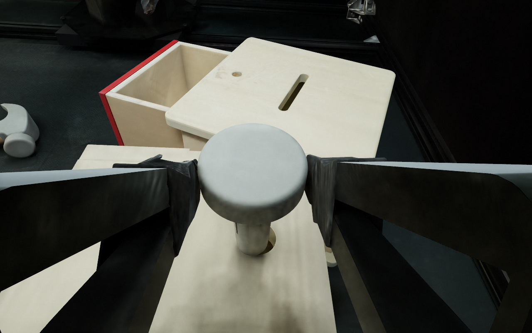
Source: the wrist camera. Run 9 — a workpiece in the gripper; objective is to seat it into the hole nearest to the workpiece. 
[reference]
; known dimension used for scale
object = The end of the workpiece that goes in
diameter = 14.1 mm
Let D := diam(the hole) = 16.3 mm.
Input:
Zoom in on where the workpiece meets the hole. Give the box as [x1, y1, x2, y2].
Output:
[140, 140, 320, 320]
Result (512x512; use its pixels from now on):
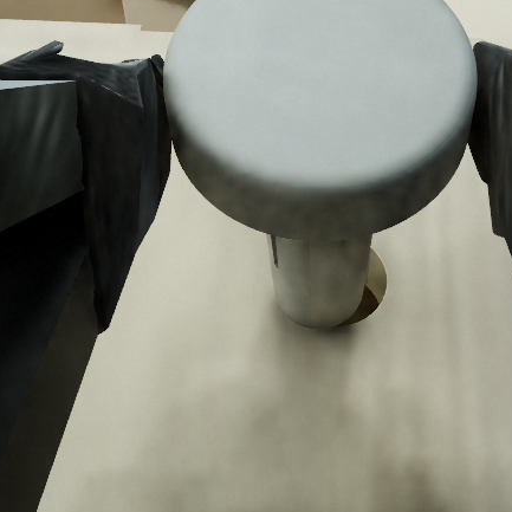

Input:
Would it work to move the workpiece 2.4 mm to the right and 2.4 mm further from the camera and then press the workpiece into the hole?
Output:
Not yet. Tilt the workpiece's top 5.4° further from the camera, pivoting on its lower end. Then make that move, and guide it straight in.

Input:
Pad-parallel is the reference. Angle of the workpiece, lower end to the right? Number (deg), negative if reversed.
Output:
0.4

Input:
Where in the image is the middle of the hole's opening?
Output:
(334, 278)

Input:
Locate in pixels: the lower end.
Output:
(318, 287)

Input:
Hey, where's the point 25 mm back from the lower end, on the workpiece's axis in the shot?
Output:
(319, 203)

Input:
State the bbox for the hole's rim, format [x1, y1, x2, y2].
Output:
[282, 234, 386, 326]

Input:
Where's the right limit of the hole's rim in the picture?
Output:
(387, 281)

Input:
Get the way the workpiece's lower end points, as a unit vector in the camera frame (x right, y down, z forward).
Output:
[-0.04, 0.62, 0.78]

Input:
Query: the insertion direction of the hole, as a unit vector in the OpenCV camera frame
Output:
[-0.06, 0.69, 0.72]

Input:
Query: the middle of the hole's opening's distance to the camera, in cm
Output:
14.5 cm

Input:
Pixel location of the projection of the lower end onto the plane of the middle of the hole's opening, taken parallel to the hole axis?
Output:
(318, 291)
